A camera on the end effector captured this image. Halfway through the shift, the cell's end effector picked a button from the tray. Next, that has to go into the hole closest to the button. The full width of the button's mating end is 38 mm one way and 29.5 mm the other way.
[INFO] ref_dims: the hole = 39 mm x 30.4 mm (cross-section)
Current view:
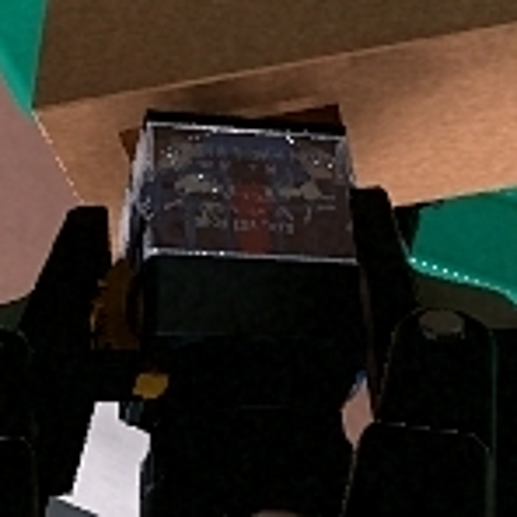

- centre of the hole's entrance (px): (242, 162)
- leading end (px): (230, 166)
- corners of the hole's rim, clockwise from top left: (116, 130), (335, 92), (357, 191), (158, 224)
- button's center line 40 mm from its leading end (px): (245, 413)
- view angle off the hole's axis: 56 deg
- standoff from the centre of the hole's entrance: 4.2 mm
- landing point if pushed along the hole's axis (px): (229, 146)
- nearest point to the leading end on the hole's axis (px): (243, 182)
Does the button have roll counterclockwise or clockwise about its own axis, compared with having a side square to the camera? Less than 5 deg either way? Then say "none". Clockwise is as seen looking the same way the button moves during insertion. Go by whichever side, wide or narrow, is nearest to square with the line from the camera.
clockwise
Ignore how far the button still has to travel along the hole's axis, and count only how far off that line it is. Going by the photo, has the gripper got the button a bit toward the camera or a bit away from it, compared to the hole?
A bit toward the camera, 5.1 mm.
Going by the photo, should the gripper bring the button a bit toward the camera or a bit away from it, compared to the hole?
A bit away from the camera, 5.1 mm.
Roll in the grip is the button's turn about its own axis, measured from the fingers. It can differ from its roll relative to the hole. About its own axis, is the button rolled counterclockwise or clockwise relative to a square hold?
clockwise
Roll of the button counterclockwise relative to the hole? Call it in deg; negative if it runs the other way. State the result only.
-23
